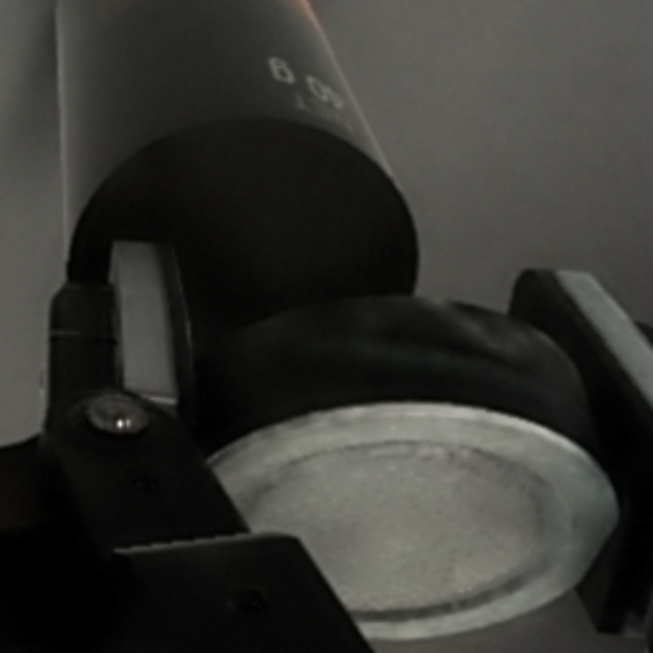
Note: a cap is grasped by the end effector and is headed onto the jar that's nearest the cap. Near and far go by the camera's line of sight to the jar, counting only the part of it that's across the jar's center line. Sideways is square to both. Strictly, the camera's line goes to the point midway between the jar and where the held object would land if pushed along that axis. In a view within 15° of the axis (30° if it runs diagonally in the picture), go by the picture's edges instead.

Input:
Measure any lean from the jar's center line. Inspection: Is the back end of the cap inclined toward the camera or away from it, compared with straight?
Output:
The back end is inclined 18° away from the camera.
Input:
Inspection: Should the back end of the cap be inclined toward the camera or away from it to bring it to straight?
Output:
The back end should be inclined 18° toward the camera.
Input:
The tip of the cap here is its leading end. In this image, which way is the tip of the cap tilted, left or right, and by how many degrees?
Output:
Right, 7 degrees
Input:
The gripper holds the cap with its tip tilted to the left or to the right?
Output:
The tip is tilted to the right.
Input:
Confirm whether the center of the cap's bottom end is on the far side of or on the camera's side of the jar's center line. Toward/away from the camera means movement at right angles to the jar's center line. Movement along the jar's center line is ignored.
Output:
Far side
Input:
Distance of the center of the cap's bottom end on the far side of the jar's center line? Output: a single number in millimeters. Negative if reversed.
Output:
4.9
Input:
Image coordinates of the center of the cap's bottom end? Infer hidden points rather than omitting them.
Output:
[367, 425]
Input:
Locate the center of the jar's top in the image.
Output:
[240, 274]
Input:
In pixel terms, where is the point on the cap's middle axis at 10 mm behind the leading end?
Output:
[382, 512]
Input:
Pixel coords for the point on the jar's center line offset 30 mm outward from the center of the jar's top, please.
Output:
[279, 431]
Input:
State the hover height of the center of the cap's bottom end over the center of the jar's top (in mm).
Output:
25.9 mm
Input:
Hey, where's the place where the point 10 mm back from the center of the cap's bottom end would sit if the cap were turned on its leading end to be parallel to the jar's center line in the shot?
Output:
[389, 489]
